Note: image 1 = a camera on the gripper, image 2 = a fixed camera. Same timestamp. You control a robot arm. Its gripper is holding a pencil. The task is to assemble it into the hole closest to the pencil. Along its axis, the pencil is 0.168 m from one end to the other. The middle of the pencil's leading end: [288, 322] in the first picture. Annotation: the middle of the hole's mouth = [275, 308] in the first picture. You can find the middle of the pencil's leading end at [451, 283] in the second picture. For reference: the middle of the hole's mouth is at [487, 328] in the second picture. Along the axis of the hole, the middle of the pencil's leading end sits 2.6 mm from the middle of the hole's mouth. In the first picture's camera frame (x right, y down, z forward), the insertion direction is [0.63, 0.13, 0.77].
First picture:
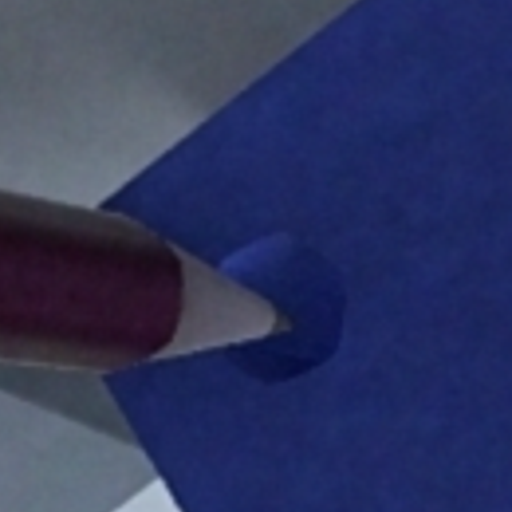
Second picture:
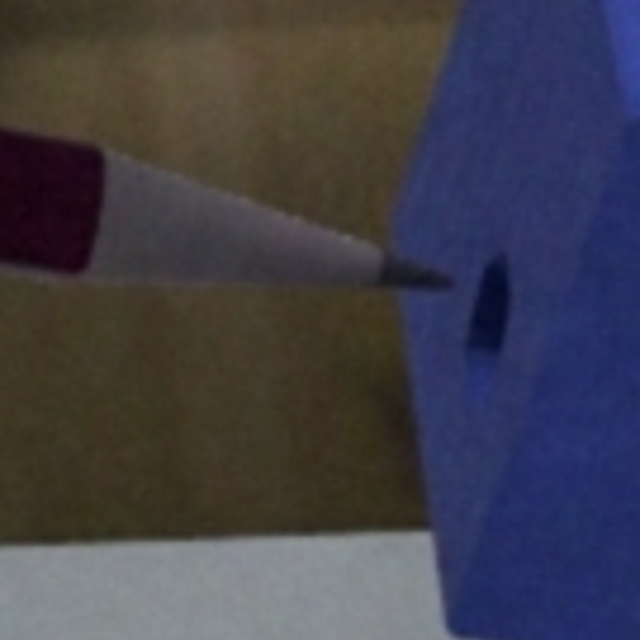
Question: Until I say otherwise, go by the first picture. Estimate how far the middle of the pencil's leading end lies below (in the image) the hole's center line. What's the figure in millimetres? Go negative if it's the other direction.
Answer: 0.6
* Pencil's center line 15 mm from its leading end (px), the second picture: [195, 235]
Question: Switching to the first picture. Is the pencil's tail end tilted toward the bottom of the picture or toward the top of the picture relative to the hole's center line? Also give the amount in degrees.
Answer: 1° down
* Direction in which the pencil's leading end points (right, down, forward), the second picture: [0.92, 0.17, 0.36]
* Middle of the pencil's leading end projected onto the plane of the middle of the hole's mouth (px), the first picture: [306, 326]
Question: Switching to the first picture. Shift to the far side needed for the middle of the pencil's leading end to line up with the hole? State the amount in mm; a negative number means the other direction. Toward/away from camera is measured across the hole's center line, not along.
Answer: 2.2
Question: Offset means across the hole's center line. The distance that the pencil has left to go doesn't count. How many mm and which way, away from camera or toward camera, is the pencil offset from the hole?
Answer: 2.2 mm toward the camera.
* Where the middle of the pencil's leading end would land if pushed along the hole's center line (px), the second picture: [495, 291]
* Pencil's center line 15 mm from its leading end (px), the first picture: [172, 303]
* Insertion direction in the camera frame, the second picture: [0.93, 0.16, 0.34]
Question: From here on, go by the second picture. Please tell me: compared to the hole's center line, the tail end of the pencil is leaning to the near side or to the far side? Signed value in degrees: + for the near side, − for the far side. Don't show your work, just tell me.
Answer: 1
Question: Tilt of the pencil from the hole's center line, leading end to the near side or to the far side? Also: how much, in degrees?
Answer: 1° to the far side
